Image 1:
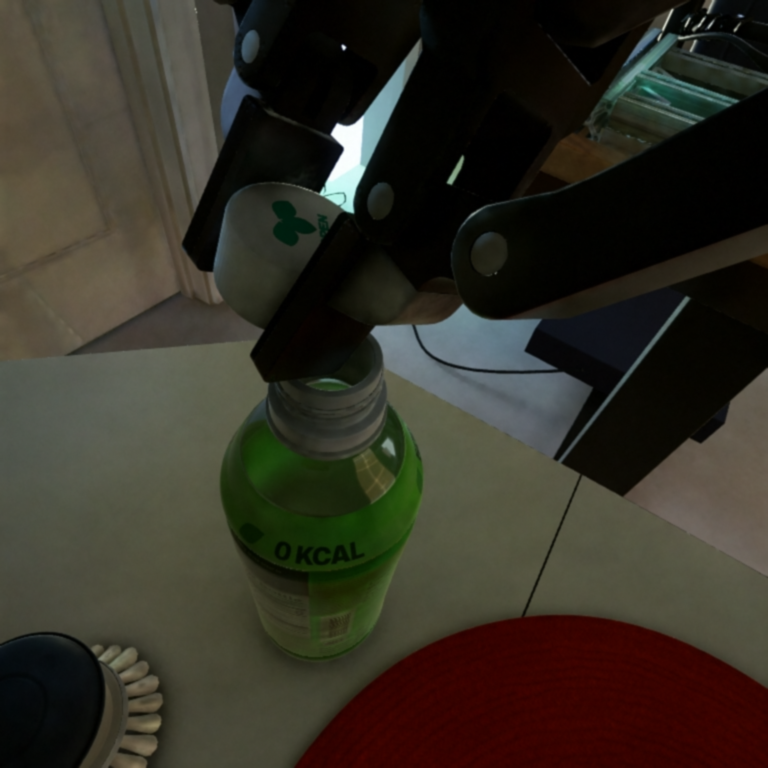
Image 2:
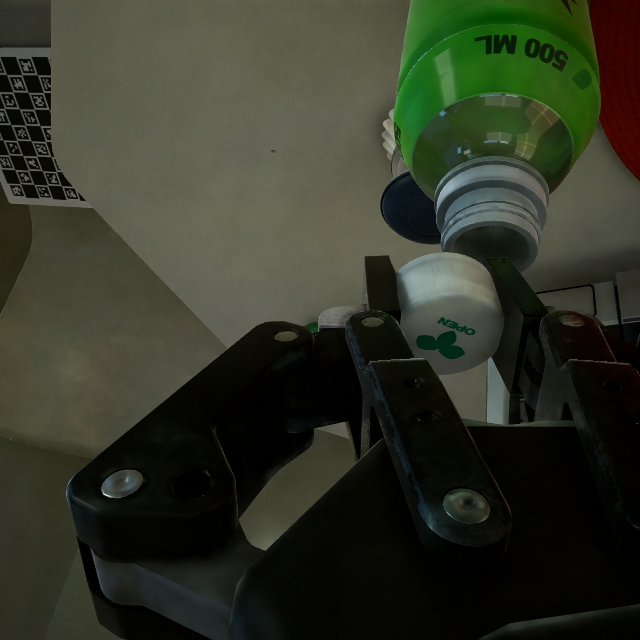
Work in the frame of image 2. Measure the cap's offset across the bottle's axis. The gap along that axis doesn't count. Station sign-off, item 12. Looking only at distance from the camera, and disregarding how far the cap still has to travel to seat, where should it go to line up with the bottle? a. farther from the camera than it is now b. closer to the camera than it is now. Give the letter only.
b
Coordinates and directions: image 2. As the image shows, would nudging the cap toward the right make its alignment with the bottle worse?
No
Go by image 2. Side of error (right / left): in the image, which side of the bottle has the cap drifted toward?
Left
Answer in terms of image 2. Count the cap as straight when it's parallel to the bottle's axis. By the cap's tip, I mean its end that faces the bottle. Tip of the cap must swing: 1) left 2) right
2
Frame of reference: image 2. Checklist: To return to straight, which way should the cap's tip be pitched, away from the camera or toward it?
The tip should be pitched 13° toward the camera.
